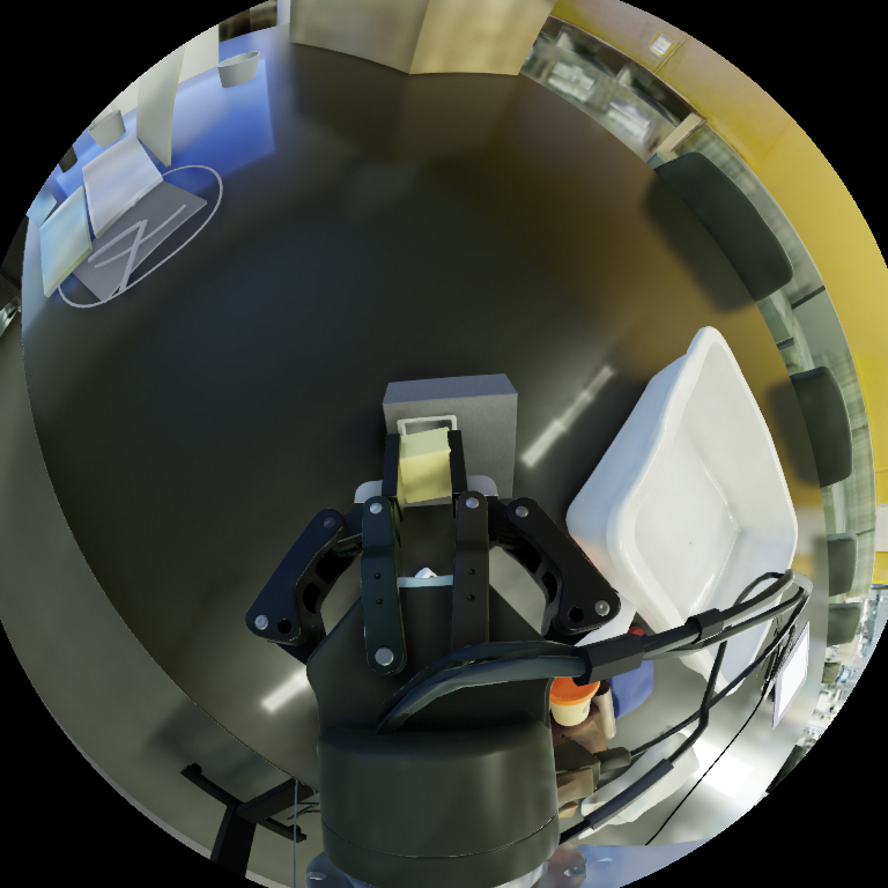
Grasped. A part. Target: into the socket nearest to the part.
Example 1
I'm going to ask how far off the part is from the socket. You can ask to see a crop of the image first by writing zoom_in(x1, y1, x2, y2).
zoom_in(360, 380, 480, 500)
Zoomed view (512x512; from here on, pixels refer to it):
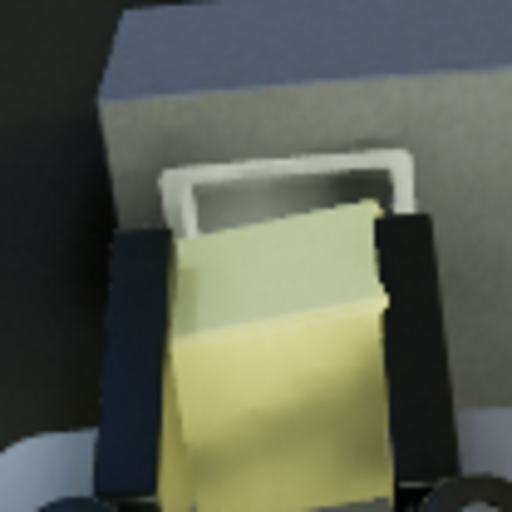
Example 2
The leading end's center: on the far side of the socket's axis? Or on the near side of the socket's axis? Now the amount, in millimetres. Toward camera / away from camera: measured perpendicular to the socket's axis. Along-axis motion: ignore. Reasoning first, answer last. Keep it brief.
Leading end at [290, 311], socket at [295, 266]
Gap along the axis ≈ 19.5 mm
Pushed straight in, it lands at [289, 232]
Its miss has a component of 33.9 px to the near side
Scale that way ≈ 6.36 px/mm
Offset = 33.9 / 6.36 = 5.3 mm
Final answer: 5.3 mm to the near side
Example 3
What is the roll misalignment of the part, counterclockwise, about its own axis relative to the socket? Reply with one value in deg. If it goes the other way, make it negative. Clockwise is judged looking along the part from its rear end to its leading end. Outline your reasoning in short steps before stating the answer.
Across its leading end, its midline runs from [181, 332] to [400, 289]
Matched to the socket, that would run from [178, 320] to [402, 302]
So it's rolled about 8° counterclockwise
Final answer: 8
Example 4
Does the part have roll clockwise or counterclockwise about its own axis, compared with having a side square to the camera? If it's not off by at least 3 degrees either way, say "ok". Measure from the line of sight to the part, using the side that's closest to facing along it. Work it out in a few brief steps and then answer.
Across its leading end, its midline runs from [181, 332] to [400, 289]
Square to the camera, that would run from [177, 310] to [402, 312]
So it's rolled about 14° counterclockwise
Final answer: counterclockwise
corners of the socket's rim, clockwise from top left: [178, 184], [393, 166], [404, 342], [205, 358]
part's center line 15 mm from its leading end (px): [289, 386]
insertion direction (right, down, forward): [-0.04, -0.52, 0.85]
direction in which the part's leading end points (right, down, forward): [-0.04, -0.54, 0.84]
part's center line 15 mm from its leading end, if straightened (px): [290, 383]
